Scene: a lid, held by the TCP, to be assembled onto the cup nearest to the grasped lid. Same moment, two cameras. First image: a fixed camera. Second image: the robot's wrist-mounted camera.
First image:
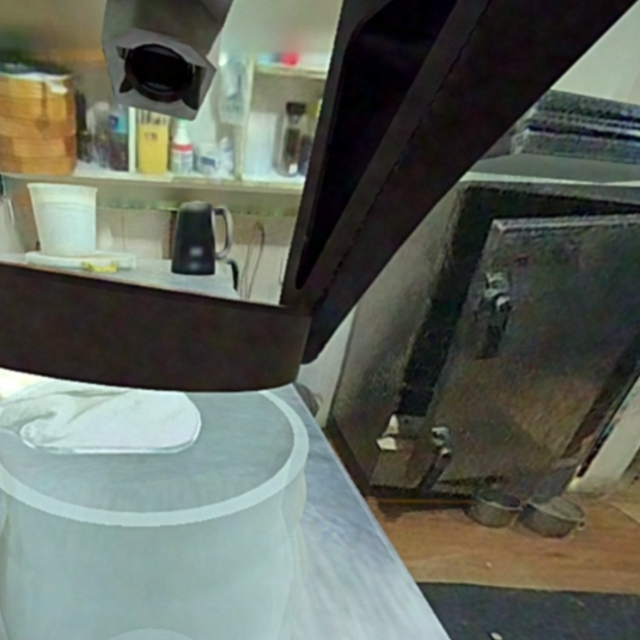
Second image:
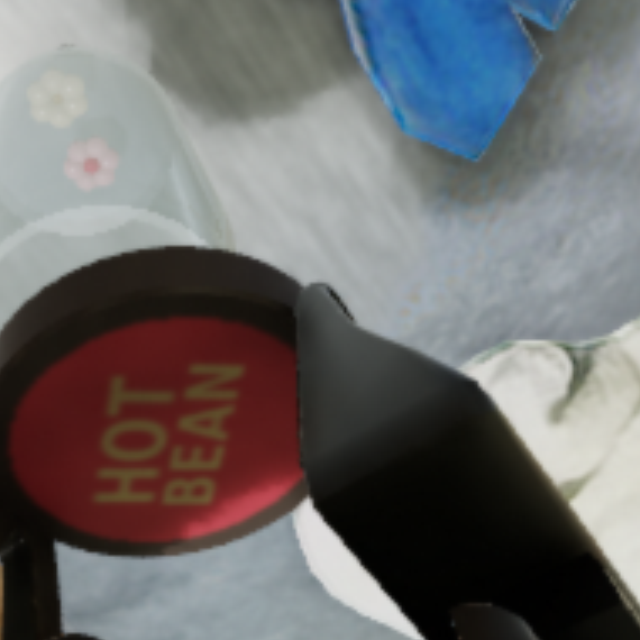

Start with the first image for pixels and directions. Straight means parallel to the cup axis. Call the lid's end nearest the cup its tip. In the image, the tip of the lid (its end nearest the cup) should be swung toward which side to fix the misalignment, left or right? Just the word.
right
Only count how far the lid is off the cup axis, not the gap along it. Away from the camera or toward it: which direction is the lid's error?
Away from the camera.
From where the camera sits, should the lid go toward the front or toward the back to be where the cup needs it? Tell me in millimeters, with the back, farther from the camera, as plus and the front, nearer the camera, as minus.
-11.8 mm
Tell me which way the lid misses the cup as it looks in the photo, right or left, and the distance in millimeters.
Left, 5.4 millimeters
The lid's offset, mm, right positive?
-5.4 mm
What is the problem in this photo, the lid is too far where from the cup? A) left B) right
A
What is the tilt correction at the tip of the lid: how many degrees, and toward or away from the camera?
7.8° away from the camera
